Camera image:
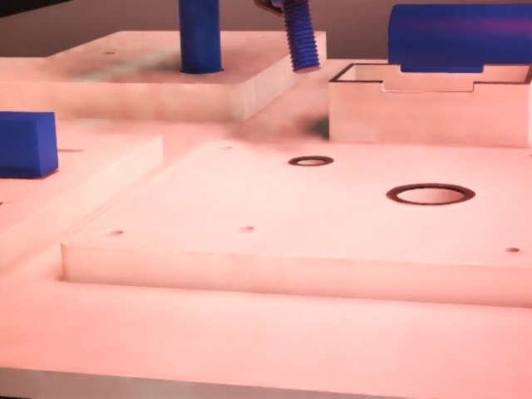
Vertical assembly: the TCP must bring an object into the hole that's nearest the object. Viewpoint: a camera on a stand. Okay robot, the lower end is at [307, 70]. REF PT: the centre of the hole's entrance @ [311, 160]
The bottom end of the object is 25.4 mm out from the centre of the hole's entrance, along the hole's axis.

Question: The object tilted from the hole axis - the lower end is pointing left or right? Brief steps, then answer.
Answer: Lower end at [307, 70]
10 mm back along its center line: [300, 35]
If it were straight, that would be at [306, 34]
The difference has a component of 5.5 px left
At about 3.59 px/mm, that's 5.5 / 3.59 = 1.5 mm
Its upper end leans asin(1.5 / 10) = 9° that way, so its lower end points right
So: right
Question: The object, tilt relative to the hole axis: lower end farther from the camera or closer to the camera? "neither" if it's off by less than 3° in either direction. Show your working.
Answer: If it were straight, the object would be seen about 81° from end-on
It's seen about 100° from end-on
Its upper end leans 100 - 81 = 19° farther from the camera, so its lower end points closer to the camera
So: closer
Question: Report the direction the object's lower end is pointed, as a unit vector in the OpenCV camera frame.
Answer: [0.17, 0.98, -0.08]
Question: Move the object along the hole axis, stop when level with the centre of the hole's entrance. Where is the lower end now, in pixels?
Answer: [309, 159]
